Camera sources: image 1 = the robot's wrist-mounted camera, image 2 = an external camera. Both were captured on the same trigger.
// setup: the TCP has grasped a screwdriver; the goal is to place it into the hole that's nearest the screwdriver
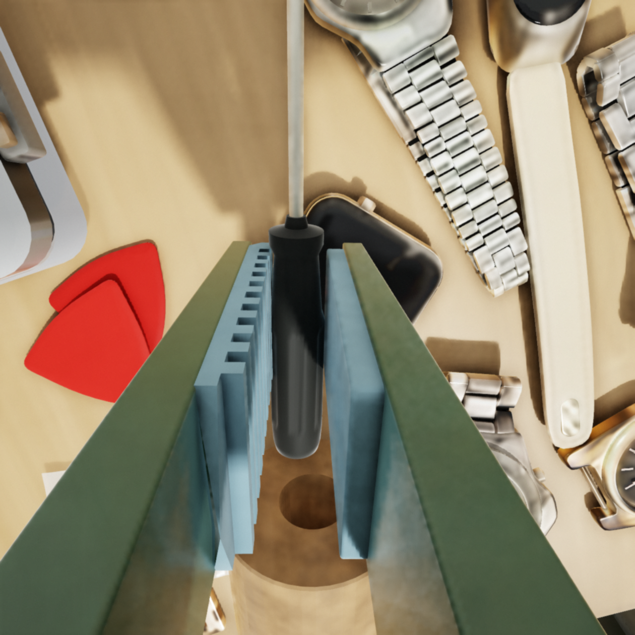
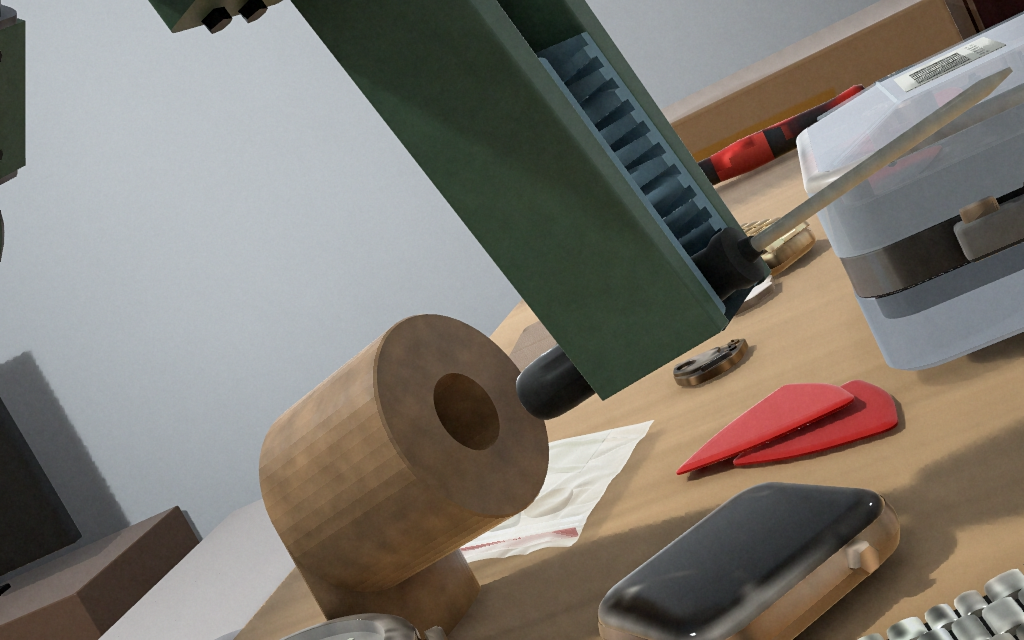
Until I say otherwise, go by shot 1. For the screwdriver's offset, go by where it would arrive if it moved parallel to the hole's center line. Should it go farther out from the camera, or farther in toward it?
Farther in toward the camera, 4.9 mm.
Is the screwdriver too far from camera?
Yes
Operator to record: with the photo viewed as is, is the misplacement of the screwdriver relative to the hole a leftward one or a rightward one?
Leftward
